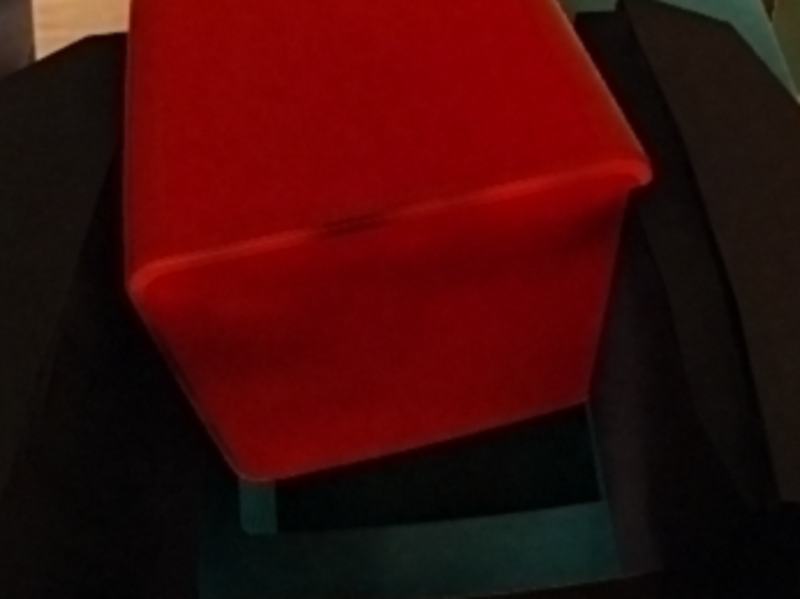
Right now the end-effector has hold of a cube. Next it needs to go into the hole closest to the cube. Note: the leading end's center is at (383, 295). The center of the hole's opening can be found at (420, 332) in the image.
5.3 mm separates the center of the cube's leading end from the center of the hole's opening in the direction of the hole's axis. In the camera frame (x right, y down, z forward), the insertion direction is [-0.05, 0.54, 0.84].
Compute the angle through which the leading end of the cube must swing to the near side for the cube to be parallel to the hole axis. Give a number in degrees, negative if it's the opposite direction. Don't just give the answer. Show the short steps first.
If it were straight, the cube would be seen about 23° from end-on
It's seen about 34° from end-on
Its back end leans 34 - 23 = 11° to the far side, so its leading end points to the near side
So: -11
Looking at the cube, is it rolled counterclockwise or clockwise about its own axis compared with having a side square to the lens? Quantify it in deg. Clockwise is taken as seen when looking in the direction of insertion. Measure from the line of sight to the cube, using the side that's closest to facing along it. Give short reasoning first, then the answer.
Across its leading end, its midline runs from (223, 330) to (540, 258)
Square to the camera, that would run from (222, 318) to (544, 269)
So it's rolled about 5° counterclockwise
So: Counterclockwise, 5°
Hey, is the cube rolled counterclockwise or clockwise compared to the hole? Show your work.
Across its leading end, its midline runs from (223, 330) to (540, 258)
Matched to the hole, that would run from (222, 307) to (546, 279)
So it's rolled about 9° counterclockwise
So: Counterclockwise
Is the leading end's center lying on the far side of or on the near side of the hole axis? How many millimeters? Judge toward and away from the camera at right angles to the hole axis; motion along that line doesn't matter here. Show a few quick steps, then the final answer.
Leading end at (383, 295), hole at (420, 332)
Gap along the axis ≈ 5.3 mm
Pushed straight in, it lands at (387, 317)
Its miss has a component of 19.4 px to the far side
Scale that way ≈ 10.18 px/mm
Offset = 19.4 / 10.18 = 1.9 mm
So: Far side, 1.9 mm
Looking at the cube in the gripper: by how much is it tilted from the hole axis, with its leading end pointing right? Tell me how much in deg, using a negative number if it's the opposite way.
0
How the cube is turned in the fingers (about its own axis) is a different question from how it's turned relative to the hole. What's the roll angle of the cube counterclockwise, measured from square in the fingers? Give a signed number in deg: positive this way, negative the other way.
10
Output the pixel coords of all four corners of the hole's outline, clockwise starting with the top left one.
(238, 183), (573, 156), (638, 496), (241, 534)
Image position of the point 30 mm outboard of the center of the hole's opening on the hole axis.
(407, 160)
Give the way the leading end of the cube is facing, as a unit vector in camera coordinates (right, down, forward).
[-0.02, 0.70, 0.72]
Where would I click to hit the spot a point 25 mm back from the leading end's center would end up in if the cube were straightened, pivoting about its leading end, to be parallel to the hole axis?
(357, 137)
